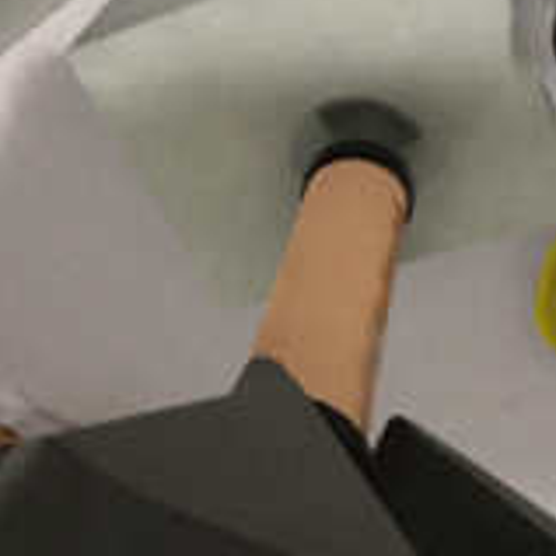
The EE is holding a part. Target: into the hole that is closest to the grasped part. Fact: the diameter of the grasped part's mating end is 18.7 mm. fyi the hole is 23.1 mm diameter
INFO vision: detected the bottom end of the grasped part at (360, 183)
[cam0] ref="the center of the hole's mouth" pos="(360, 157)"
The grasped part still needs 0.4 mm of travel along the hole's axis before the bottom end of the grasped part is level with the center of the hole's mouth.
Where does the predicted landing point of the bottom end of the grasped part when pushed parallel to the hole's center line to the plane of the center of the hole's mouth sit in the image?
(361, 182)
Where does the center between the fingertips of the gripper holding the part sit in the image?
(308, 441)
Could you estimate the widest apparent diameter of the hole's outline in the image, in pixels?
140 px
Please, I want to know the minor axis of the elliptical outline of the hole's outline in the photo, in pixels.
116 px
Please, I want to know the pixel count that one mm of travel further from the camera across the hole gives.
5.0
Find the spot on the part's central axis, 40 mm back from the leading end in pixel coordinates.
(317, 383)
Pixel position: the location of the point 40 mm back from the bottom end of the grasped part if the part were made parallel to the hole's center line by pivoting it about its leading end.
(315, 386)
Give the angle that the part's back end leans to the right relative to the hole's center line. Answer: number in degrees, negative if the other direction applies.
0
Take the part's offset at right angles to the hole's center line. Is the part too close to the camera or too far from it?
Too far
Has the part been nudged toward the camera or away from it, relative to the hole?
Away from it
